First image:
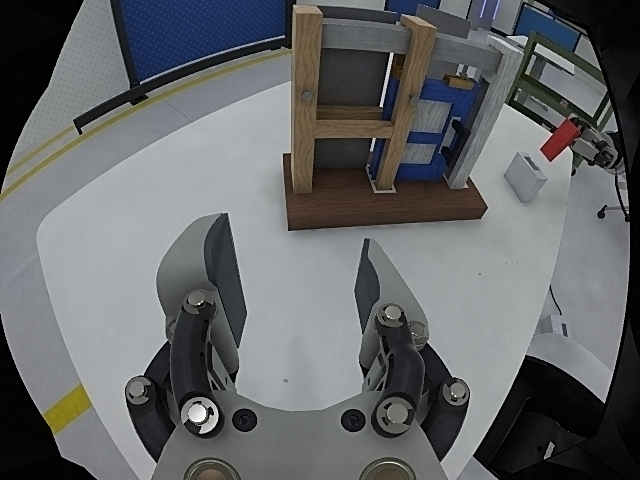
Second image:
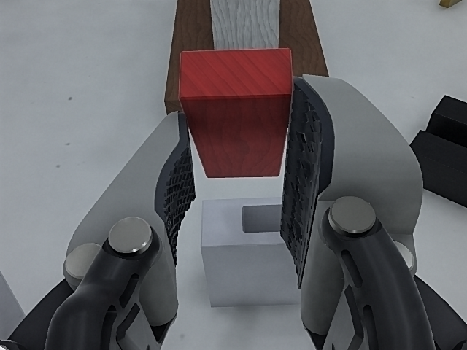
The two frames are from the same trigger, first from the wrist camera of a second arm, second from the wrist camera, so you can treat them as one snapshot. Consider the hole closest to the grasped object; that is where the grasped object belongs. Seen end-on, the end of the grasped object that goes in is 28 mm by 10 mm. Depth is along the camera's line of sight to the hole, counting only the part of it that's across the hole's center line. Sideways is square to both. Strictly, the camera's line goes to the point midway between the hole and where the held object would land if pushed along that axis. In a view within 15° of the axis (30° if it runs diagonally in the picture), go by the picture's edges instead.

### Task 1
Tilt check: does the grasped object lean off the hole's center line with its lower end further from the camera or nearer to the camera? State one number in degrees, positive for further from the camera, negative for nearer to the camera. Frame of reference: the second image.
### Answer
+21.1

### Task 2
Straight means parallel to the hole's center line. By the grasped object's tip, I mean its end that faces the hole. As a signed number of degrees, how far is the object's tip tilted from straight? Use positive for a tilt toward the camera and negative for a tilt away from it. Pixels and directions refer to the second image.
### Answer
-21.1°

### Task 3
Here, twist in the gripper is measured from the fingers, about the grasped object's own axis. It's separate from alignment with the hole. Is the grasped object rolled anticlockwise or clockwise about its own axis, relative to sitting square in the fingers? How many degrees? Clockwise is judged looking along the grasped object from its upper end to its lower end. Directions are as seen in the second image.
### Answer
clockwise, 0.3 deg

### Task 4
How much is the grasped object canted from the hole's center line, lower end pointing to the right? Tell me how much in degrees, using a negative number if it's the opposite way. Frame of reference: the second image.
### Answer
-0.7

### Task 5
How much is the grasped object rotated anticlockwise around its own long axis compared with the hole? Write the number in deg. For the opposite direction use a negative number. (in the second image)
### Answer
-1.6
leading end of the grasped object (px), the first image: [544, 155]
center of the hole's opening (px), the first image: [531, 163]
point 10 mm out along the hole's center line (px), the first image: [534, 158]
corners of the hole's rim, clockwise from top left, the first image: [523, 156], [528, 156], [539, 170], [534, 170]
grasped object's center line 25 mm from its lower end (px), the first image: [555, 144]
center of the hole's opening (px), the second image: [279, 217]
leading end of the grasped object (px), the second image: [242, 171]
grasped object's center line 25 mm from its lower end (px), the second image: [240, 144]
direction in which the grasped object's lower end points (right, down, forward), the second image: [0.05, 0.35, 0.93]
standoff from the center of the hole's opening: 28.9 mm
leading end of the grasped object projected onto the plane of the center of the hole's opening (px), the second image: [244, 216]
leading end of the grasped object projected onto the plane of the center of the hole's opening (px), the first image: [536, 169]
